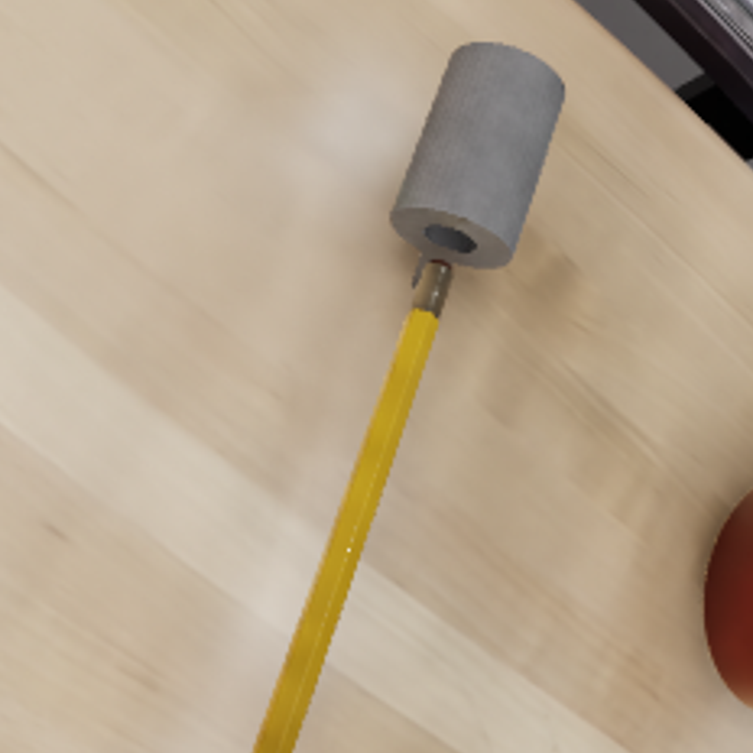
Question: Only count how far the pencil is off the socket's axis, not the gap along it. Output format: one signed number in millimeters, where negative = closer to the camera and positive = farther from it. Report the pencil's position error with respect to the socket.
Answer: 8
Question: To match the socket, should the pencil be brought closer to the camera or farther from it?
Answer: Closer
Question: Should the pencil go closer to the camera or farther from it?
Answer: Closer
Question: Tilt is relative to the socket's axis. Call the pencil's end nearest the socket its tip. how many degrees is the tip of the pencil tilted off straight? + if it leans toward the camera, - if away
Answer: -13°
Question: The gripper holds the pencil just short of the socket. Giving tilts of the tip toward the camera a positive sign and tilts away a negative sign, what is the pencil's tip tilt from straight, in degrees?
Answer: -13°
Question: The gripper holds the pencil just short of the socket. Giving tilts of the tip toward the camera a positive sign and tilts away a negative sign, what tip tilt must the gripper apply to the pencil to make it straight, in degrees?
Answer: +13°
